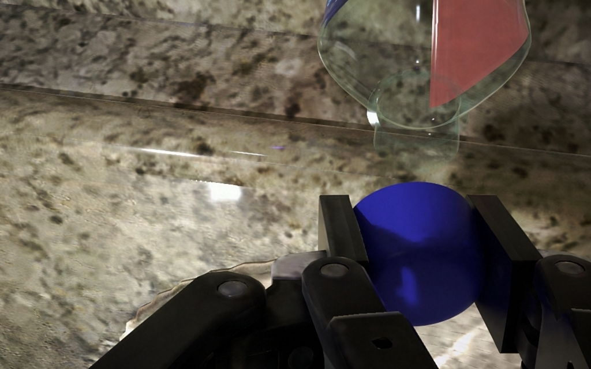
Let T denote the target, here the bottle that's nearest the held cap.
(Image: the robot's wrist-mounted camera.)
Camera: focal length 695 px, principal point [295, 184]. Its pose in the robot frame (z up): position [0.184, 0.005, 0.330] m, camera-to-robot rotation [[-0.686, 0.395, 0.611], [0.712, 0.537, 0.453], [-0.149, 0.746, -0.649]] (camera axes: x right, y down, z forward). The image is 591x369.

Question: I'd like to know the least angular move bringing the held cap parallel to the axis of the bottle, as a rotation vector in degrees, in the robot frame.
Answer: [4, 11, 0]
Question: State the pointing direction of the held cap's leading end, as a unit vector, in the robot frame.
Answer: [0.19, -0.06, -0.98]
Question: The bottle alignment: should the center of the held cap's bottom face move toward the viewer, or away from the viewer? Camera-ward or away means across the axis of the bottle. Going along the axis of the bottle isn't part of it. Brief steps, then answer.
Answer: Leading end at [407, 227], bottle at [416, 143]
Gap along the axis ≈ 44.9 mm
Pushed straight on, it lands at [414, 103]
Its miss has a component of 40.4 px toward the viewer
Scale that way ≈ 2.5 px/mm
Offset = 40.4 / 2.5 = 16.2 mm
So: Away
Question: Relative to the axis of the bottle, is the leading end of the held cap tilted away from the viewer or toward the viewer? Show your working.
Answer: If it were straight, the held cap would be seen about 52° from end-on
It's seen about 48° from end-on
Its tail end leans 52 - 48 = 4° toward the viewer, so its leading end points away from the viewer
So: Away
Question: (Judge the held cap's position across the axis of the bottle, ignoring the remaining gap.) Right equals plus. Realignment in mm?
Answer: 1.0 mm
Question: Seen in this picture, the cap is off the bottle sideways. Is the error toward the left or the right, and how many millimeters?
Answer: Toward the left, 1.0 mm
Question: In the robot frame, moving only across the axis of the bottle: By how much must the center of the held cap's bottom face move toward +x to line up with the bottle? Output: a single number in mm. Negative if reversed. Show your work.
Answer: Move to the right ≈ 1.0 mm, along [-0.76, 0.65, 0.00]
Move away from the viewer ≈ 16.2 mm, along [0.65, 0.76, 0.00]
x: 1.0 × -0.76 + 16.2 × 0.65 = 9.8 mm
So: 9.8
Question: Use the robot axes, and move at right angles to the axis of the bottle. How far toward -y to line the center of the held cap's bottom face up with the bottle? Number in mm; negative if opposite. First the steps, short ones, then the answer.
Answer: Move to the right ≈ 1.0 mm, along [-0.76, 0.65, 0.00]
Move away from the viewer ≈ 16.2 mm, along [0.65, 0.76, 0.00]
y: 1.0 × 0.65 + 16.2 × 0.76 = 13.0 mm
So: -13.0
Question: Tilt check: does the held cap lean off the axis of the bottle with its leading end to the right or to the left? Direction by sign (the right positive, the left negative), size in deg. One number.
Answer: -10
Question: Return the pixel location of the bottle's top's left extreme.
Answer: [373, 141]
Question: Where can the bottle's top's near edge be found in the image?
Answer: [417, 111]
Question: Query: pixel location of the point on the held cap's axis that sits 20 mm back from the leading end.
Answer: [420, 294]
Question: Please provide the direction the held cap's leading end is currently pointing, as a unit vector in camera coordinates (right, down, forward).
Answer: [-0.03, -0.69, 0.72]
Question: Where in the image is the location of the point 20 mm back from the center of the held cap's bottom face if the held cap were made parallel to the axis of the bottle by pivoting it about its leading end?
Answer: [403, 298]
